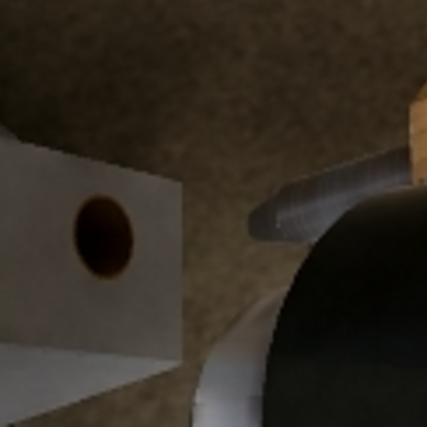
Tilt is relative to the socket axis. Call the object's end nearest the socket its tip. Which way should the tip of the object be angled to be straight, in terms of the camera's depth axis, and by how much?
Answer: Toward the camera, 4°

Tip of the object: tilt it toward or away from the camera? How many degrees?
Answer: Toward, 4°

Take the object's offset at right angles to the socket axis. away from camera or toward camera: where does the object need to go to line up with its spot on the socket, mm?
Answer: away from camera, 3.7 mm

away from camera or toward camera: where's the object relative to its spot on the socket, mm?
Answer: toward camera, 3.7 mm

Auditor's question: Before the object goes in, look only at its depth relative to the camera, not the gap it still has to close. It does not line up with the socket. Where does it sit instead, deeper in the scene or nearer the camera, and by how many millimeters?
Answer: Nearer the camera, 3.7 mm

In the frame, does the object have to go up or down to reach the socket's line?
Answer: It has to go up in the frame.
